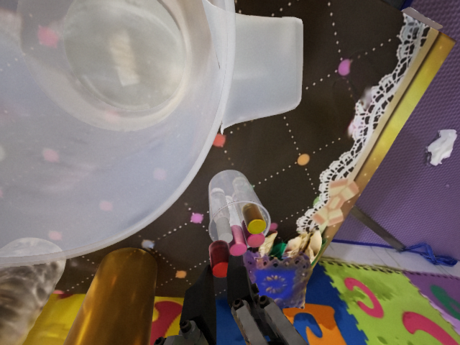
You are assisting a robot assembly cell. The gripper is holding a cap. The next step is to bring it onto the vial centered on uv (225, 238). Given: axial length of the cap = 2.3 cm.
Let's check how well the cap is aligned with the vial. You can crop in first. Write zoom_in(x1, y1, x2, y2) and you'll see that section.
zoom_in(160, 200, 260, 300)
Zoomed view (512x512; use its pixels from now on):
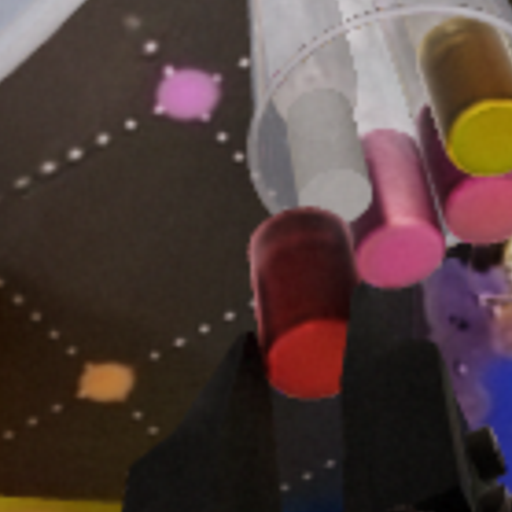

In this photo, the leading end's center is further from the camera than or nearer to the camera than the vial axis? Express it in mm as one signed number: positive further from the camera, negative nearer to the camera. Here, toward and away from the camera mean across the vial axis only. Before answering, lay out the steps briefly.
Leading end at (300,244), vial at (335,198)
Gap along the axis ≈ 6.4 mm
Pushed straight on, it lands at (295,215)
Its miss has a component of 9.5 px further from the camera
Scale that way ≈ 4.37 px/mm
Offset = 9.5 / 4.37 = 2.2 mm
Final answer: 2.2

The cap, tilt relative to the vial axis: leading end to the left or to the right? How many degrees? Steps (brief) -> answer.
Leading end at (300,244)
20 mm back along its center line: (317,345)
If it were straight, that would be at (315,345)
The difference has a component of 2.0 px to the right
At about 6.76 px/mm, that's 2.0 / 6.76 = 0.3 mm
Its tail end leans asin(0.3 / 20) = 1° that way, so its leading end points to the left
Final answer: 1 deg left

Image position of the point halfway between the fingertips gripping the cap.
(314,316)

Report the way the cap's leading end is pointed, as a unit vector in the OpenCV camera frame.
[-0.17, -0.46, 0.87]

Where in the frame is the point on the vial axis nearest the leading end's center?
(341,226)

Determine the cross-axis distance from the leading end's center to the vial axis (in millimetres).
7.4
